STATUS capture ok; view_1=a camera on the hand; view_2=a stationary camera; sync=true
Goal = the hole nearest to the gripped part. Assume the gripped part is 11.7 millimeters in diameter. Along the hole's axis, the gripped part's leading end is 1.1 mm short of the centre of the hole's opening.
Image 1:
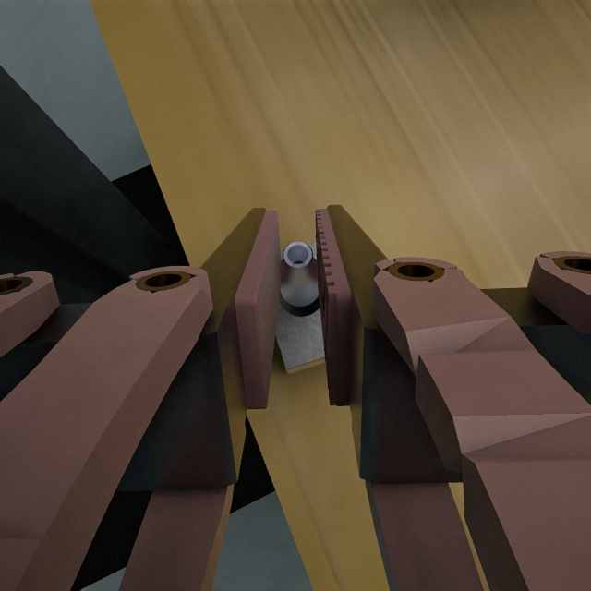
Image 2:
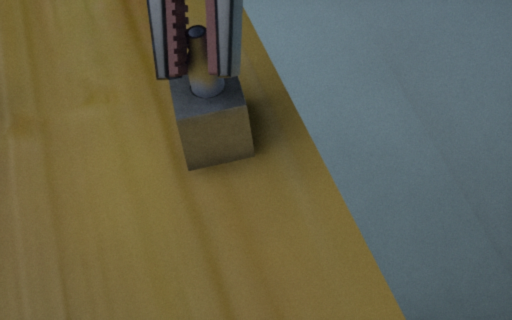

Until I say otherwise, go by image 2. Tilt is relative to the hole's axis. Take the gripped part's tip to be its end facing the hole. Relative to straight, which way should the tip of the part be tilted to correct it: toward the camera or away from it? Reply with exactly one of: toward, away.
toward
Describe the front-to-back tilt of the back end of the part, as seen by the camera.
Leaning toward the camera
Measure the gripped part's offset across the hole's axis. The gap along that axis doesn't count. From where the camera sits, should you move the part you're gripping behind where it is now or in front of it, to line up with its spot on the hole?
Behind
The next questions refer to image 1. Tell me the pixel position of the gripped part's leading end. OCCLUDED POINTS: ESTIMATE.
(300, 287)
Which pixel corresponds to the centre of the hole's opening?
(301, 294)
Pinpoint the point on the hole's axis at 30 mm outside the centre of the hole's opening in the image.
(299, 264)
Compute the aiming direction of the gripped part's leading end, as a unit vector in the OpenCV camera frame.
[0.04, 0.30, 0.95]
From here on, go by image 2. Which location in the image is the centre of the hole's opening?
(208, 85)
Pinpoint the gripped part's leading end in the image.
(208, 86)
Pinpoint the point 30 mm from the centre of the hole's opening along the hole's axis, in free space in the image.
(194, 15)
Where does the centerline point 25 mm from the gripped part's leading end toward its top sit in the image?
(196, 31)
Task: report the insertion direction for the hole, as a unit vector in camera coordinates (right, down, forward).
[0.11, 0.71, 0.70]
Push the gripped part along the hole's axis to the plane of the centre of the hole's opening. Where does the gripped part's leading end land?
(208, 88)
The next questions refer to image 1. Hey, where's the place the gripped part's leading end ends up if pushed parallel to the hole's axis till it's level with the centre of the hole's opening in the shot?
(300, 288)
